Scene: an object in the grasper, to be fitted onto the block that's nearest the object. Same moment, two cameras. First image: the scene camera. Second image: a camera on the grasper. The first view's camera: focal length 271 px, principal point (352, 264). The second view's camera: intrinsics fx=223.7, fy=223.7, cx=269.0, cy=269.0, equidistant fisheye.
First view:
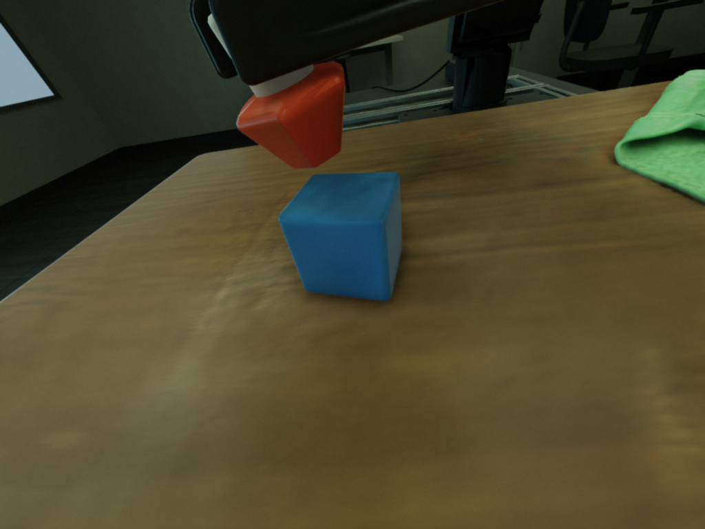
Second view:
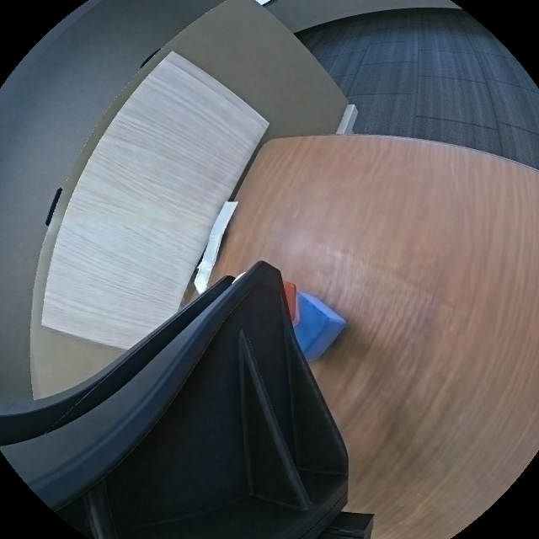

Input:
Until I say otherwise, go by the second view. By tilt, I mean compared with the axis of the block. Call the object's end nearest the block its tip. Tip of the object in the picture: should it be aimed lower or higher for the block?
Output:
higher

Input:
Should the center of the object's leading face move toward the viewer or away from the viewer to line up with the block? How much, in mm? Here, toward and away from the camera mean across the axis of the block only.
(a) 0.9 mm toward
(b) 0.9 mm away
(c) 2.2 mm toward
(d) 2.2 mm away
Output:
d

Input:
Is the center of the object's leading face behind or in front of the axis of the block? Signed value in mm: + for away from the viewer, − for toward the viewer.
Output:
-2.2

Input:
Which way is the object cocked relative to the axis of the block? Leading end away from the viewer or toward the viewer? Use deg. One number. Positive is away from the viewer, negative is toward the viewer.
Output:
-4

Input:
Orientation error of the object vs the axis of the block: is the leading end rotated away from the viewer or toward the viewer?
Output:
Toward

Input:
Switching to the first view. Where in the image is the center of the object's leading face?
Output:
(317, 154)

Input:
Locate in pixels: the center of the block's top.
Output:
(340, 191)

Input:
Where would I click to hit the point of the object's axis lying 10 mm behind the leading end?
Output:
(300, 116)

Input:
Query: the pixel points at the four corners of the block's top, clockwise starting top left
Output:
(311, 172), (400, 169), (382, 219), (272, 216)

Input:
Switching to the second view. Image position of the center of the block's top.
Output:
(293, 325)

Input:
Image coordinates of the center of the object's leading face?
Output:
(287, 316)

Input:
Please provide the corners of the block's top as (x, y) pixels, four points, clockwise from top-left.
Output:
(292, 287), (330, 319), (294, 364), (262, 329)

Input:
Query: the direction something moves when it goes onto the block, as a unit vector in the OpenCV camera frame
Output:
[0.58, 0.27, 0.77]

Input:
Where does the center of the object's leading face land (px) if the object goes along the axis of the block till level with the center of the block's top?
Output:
(298, 318)

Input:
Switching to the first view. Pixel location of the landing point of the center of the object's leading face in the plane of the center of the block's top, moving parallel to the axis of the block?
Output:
(326, 192)

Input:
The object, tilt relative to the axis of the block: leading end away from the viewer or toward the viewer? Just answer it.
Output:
Away

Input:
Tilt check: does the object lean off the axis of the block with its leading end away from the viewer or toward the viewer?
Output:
Away

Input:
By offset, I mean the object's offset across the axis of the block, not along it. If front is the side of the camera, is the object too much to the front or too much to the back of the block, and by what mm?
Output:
Too much to the back, 1.7 mm.

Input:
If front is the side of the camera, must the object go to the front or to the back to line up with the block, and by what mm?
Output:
To the front, 1.7 mm.

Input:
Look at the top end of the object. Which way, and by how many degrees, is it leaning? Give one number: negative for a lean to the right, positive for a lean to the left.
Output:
+11°

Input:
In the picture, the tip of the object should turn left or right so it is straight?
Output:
left
